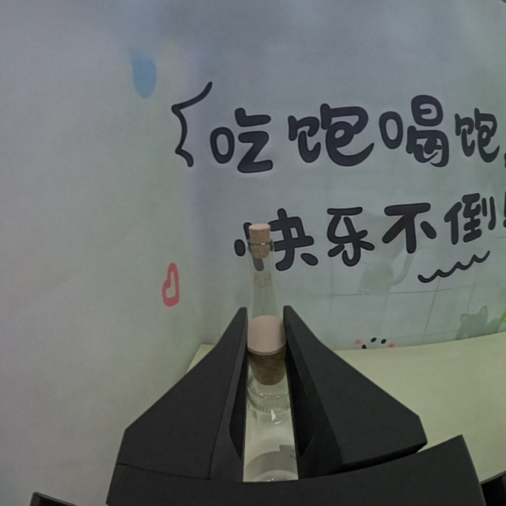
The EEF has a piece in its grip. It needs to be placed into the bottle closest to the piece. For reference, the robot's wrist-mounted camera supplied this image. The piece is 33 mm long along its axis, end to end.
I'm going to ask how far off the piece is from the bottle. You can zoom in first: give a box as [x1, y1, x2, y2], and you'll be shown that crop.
[190, 300, 320, 430]
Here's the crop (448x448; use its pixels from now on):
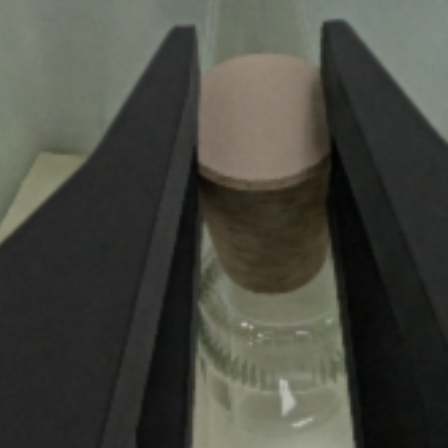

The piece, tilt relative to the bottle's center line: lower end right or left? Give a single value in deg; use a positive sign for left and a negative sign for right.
-1

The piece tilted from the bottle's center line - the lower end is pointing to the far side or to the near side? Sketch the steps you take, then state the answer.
If it were straight, the piece would be seen about 42° from end-on
It's seen about 31° from end-on
Its tail end leans 42 - 31 = 11° to the near side, so its lower end points to the far side
Answer: Far side

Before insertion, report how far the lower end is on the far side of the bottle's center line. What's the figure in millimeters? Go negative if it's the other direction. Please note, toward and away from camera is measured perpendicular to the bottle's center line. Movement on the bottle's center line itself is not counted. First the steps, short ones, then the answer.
Lower end at (273, 250), bottle at (284, 267)
Gap along the axis ≈ 4.6 mm
Pushed straight in, it lands at (274, 269)
Its miss has a component of 0.8 px to the near side
Scale that way ≈ 4.69 px/mm
Offset = 0.8 / 4.69 = 0.2 mm
Answer: -0.2

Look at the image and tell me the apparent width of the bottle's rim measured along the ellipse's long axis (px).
141

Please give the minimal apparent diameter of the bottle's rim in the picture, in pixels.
103

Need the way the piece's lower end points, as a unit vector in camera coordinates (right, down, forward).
[0.09, 0.85, 0.52]

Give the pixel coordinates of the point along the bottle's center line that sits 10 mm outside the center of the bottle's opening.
(282, 225)
